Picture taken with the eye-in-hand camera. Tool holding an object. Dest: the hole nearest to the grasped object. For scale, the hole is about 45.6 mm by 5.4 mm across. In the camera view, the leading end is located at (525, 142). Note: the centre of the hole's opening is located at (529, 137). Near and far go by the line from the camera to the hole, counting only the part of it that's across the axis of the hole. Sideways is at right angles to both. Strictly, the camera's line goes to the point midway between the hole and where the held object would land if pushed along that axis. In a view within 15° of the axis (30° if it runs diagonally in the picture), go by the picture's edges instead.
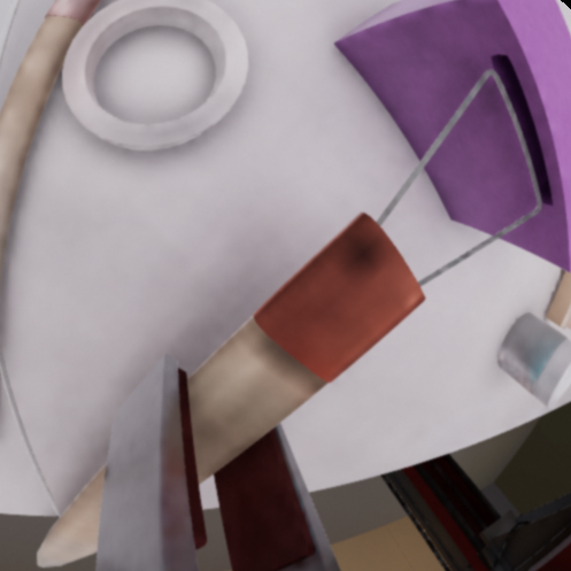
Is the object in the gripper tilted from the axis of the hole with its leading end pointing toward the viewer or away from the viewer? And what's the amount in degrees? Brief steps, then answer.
If it were straight, the object would be seen about 44° from end-on
It's seen about 48° from end-on
Its tail end leans 48 - 44 = 4° away from the viewer, so its leading end points toward the viewer
Answer: Toward, 4°

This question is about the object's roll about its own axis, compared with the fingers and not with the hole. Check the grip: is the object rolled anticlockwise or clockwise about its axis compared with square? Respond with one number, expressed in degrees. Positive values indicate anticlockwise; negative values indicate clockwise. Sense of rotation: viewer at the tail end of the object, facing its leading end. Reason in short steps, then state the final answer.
Across its leading end, its midline runs from (493, 67) to (542, 206)
Square in the fingers, that would run from (495, 67) to (540, 205)
So it's rolled about 1° anticlockwise
Answer: +1

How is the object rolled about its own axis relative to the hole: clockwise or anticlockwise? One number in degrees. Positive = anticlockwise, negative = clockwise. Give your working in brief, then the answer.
Across its leading end, its midline runs from (493, 67) to (542, 206)
Matched to the hole, that would run from (497, 67) to (539, 205)
So it's rolled about 3° anticlockwise
Answer: +3

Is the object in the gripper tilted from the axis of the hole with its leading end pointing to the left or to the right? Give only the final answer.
Right

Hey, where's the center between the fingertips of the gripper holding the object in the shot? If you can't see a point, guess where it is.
(199, 418)

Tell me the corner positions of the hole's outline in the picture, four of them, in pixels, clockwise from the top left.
(487, 54), (507, 54), (553, 206), (538, 201)

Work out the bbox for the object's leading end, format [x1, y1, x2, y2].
[493, 67, 542, 206]

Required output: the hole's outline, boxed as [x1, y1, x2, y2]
[487, 54, 553, 206]

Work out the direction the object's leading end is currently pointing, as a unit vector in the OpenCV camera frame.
[0.70, -0.64, -0.31]

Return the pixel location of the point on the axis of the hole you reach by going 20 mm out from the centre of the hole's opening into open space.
(497, 181)

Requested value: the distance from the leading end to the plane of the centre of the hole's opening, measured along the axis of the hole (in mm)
2.8 mm

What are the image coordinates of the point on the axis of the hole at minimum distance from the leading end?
(525, 142)

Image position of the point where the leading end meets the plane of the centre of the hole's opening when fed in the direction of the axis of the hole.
(528, 137)

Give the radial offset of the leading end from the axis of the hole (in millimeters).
0.3 mm
